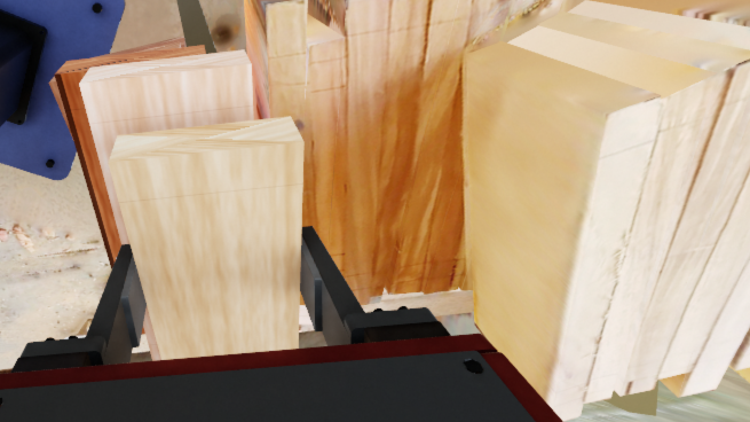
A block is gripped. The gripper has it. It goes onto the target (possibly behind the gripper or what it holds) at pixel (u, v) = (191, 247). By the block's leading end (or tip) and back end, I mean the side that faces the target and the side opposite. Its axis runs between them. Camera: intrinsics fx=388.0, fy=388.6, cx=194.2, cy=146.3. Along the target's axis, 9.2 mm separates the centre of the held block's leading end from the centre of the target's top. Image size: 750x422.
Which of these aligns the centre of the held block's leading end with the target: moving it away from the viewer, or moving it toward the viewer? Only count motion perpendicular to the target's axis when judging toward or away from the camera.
toward

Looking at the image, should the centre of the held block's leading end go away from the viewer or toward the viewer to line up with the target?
toward
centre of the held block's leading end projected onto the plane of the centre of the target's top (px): (220, 272)

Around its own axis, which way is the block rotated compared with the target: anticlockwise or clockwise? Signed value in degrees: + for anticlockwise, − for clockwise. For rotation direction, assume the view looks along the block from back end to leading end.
0.5

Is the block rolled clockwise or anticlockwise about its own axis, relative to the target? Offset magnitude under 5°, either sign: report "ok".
ok
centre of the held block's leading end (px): (222, 285)
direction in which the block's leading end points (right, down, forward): [-0.01, -0.50, 0.87]

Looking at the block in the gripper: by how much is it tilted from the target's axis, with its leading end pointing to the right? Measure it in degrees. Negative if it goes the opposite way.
0.8
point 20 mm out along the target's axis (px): (191, 276)

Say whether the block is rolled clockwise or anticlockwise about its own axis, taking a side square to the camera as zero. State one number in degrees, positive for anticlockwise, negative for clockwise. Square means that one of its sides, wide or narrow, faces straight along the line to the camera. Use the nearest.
1.1

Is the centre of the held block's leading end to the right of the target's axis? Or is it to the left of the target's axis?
right

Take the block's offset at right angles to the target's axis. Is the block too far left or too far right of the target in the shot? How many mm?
Right, 15.6 mm

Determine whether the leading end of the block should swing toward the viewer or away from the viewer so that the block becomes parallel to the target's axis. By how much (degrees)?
1.2° away

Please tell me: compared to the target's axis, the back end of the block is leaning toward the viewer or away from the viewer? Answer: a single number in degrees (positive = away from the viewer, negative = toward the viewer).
1.2
